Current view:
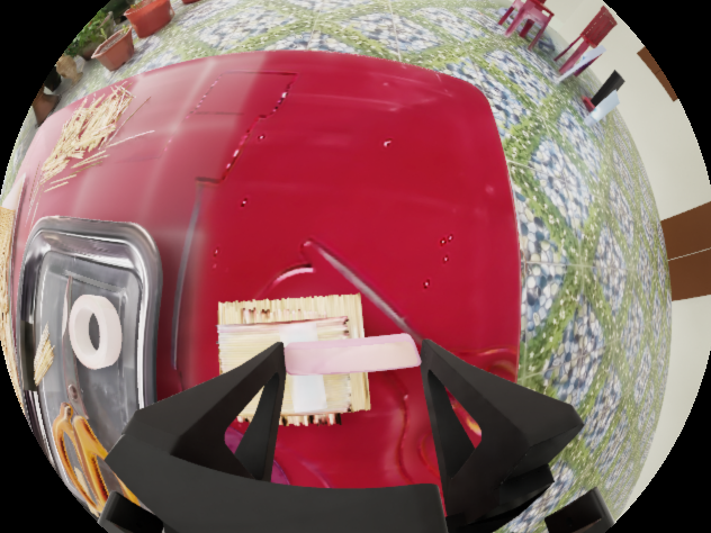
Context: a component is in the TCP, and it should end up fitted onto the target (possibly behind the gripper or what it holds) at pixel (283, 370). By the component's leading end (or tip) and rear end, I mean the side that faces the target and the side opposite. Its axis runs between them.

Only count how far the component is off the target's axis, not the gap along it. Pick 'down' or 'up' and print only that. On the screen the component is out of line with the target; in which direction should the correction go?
down

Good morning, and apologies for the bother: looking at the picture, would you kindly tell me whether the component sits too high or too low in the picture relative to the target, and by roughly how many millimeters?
Too high, by 11.2 mm

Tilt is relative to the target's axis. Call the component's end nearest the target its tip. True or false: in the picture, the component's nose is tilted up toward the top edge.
True

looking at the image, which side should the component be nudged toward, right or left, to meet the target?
left

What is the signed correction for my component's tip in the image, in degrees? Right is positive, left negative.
-9°

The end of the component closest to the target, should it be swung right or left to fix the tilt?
It should be swung left.
